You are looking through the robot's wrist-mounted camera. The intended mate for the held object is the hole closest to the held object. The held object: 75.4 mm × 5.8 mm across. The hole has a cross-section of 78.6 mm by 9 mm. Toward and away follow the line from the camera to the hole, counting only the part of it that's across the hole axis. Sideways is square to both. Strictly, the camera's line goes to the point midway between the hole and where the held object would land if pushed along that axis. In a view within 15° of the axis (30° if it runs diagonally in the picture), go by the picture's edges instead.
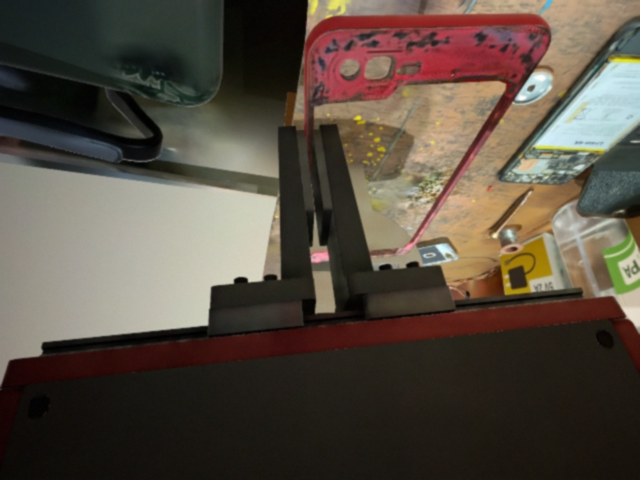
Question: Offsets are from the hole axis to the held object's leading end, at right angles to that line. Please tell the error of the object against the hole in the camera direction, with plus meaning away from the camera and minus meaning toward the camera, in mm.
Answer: -8.2 mm
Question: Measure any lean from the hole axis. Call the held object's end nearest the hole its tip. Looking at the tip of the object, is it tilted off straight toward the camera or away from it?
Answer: Toward
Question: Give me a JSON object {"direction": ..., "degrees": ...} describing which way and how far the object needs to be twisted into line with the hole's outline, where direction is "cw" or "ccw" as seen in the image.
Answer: {"direction": "cw", "degrees": 7.8}
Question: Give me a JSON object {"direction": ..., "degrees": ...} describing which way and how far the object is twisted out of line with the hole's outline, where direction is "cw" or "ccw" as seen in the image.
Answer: {"direction": "ccw", "degrees": 7.8}
